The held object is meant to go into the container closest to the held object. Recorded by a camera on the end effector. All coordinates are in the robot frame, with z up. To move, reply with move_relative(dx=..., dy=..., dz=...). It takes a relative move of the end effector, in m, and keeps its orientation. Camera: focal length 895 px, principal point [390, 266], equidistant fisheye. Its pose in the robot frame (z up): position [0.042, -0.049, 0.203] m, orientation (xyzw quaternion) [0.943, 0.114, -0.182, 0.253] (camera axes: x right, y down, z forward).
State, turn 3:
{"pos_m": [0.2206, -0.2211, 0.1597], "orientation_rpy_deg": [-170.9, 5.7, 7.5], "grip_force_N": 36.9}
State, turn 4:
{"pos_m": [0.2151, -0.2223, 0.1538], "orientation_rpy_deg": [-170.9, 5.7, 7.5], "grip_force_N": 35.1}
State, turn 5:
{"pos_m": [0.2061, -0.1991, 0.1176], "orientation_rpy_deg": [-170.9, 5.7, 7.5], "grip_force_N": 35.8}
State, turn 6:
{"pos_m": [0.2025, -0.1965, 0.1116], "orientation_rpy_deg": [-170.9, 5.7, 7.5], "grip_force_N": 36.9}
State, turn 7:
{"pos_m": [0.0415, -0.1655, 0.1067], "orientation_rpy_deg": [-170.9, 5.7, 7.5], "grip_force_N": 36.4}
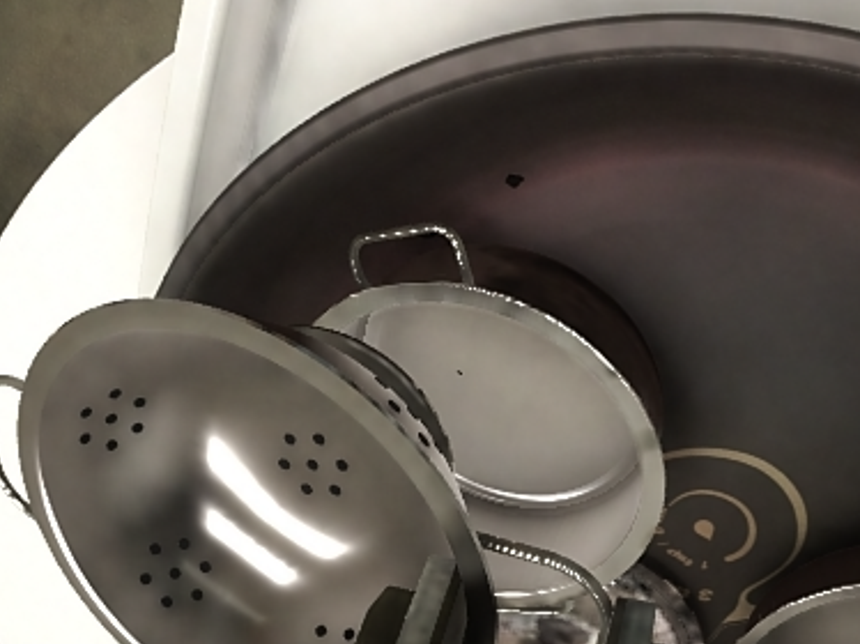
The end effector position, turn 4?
[0.2151, -0.2223, 0.1538]

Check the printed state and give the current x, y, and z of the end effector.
[0.0415, -0.1655, 0.1067]

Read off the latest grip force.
36.4 N
